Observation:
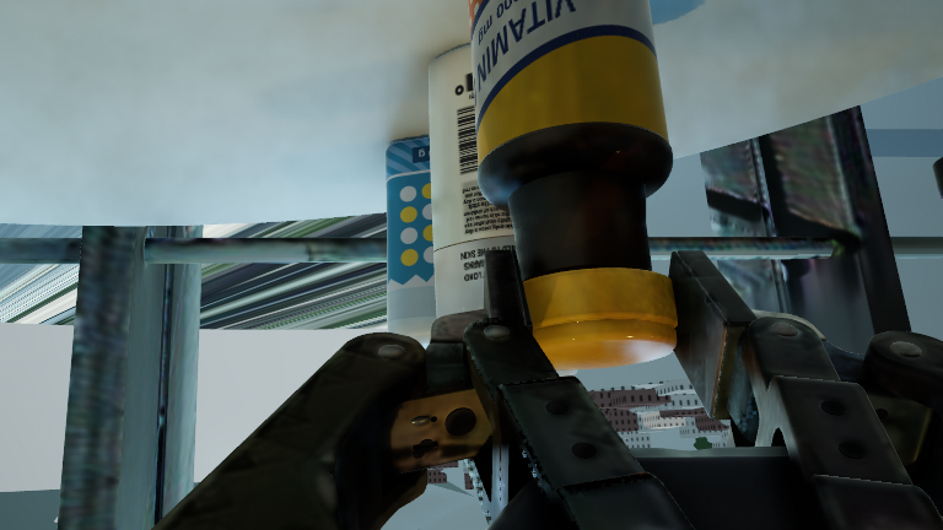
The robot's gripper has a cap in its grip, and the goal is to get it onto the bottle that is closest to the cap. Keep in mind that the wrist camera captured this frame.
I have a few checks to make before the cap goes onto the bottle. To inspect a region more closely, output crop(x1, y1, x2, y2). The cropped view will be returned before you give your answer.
crop(470, 230, 740, 500)
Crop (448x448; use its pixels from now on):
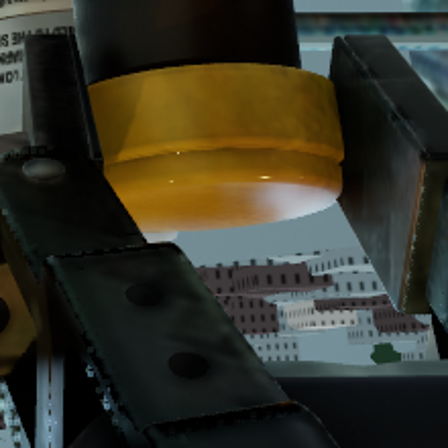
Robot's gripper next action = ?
Tilt the cap's back end 2° further from the camera, pivoting on its leading end. Shift the cap 1.6 mm nearer to the camera. Then push it straight on.
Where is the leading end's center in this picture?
(193, 105)
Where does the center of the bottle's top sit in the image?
(190, 87)
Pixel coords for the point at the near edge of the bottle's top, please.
(187, 59)
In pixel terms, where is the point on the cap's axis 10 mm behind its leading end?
(199, 173)
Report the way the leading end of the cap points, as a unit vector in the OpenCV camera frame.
[-0.04, -0.95, 0.30]
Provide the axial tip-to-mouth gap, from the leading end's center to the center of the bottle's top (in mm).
2.3
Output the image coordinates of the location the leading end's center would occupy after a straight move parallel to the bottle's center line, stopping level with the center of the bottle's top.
(191, 90)
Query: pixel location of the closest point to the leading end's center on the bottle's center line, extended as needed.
(191, 102)
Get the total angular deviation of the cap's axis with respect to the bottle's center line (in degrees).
2
